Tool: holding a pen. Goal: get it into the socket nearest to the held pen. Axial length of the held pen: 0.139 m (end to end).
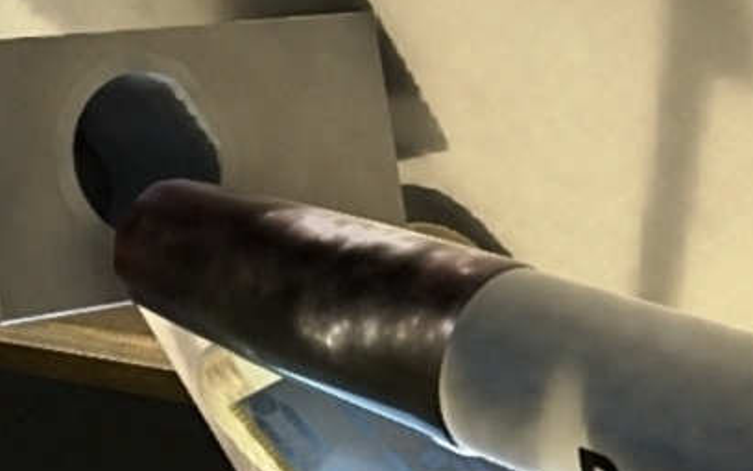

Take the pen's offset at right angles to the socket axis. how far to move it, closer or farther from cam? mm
farther, 4.8 mm
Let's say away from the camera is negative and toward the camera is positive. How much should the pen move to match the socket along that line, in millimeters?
-4.8 mm
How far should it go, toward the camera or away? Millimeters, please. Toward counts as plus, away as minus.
-4.8 mm
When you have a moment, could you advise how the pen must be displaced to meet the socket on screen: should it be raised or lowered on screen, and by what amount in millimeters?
Raised, 10.3 mm
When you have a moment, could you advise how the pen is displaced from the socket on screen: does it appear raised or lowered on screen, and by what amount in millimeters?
Lowered, 10.3 mm
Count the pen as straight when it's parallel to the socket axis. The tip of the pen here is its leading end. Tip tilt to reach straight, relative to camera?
7° away from the camera.
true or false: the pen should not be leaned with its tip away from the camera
false
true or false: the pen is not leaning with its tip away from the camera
true
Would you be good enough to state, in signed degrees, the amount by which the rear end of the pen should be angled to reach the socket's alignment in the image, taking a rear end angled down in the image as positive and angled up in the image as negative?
-19°
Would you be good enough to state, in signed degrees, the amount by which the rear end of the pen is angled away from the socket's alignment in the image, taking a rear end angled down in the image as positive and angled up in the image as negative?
+19°
